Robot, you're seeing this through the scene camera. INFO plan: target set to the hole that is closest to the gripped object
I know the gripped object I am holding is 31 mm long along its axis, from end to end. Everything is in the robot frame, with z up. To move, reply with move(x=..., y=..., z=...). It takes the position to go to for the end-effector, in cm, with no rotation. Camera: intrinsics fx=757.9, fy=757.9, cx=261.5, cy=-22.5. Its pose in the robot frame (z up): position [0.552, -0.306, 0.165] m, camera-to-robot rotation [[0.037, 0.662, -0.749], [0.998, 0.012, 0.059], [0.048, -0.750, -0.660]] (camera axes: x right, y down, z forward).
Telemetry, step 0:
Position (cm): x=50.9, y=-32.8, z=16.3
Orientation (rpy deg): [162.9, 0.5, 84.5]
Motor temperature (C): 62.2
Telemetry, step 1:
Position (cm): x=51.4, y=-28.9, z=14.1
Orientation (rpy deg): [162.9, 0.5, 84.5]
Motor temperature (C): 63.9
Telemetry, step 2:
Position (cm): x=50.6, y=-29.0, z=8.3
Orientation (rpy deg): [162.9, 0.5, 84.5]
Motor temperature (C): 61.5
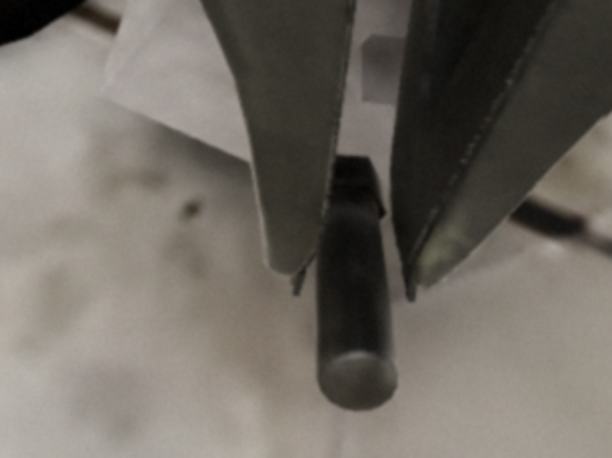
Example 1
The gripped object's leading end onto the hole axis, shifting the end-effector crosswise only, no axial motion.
move(x=50.7, y=-28.3, z=8.7)
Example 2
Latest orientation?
[162.9, 0.5, 84.5]
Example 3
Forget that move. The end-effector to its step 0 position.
move(x=50.9, y=-32.8, z=16.3)
